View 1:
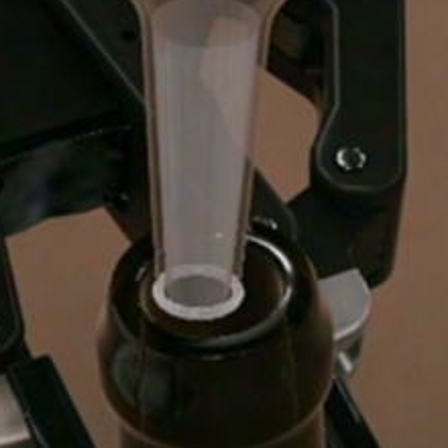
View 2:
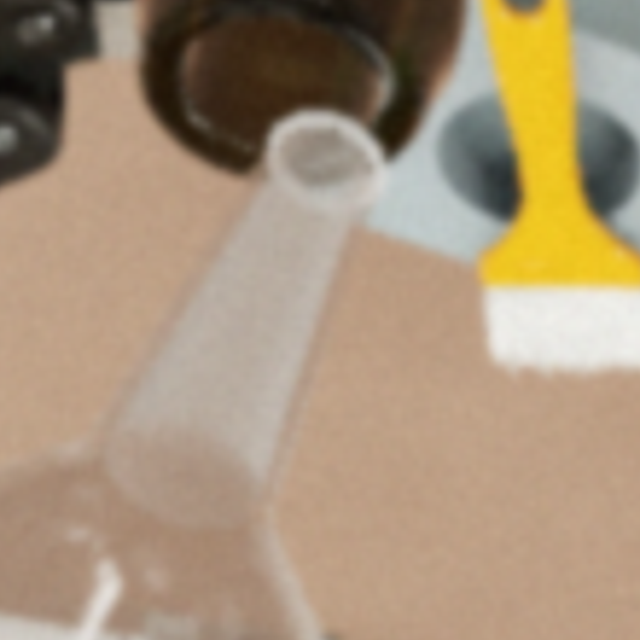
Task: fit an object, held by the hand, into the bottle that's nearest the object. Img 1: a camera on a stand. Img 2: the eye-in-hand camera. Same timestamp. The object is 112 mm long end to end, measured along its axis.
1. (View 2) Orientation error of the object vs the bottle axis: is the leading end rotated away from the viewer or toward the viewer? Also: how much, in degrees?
6 degrees away
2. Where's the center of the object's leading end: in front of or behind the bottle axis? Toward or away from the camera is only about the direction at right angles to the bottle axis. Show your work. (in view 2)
View 2: leading end at (328, 157), bottle at (279, 93)
View 1: leading end at (198, 296), bottle at (211, 284)
Let g be the gap along the axis, d the offset away from view 2's camera, and s the offset to the right in view 2
s ≈ 6.1 mm
In view 2 it looks 4.9 mm out along the axis: 0.74 g + 0.67 d - 0.01 s = 4.9
In view 1 it looks -1.9 mm across the axis (right is positive): -0.98 d + 0.18 s = -1.9
Solving: g = 3.9 mm, d = 3.1 mm
Answer: behind
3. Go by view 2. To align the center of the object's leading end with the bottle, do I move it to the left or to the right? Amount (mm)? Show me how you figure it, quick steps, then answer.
Leading end at (328, 157), bottle at (279, 93)
Gap along the axis ≈ 4.0 mm
Pushed straight in, it lands at (335, 126)
Its miss has a component of 62.1 px to the right
Scale that way ≈ 10.23 px/mm
Offset = 62.1 / 10.23 = 6.1 mm
Answer: 6.1 mm left
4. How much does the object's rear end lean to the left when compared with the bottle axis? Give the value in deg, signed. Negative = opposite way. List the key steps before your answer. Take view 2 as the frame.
Leading end at (328, 157)
50 mm back along its center line: (148, 539)
If it were straight, that would be at (237, 597)
The difference has a component of 98.2 px to the left
At about 11.87 px/mm, that's 98.2 / 11.87 = 8.3 mm
Its rear end leans asin(8.3 / 50) = 10° that way, so its leading end points to the right
Answer: 10
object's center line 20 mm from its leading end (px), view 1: (201, 170)
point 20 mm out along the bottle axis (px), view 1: (205, 175)
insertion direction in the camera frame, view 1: [0.04, 0.75, 0.66]
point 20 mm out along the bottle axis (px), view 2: (241, 251)
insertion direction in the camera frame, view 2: [0.08, -0.86, 0.50]
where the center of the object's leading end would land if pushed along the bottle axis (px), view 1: (199, 318)
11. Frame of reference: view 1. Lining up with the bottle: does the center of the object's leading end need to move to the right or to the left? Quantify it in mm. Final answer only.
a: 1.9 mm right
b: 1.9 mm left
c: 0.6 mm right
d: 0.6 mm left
a
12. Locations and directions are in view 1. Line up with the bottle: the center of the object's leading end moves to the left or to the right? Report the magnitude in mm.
1.9 mm right
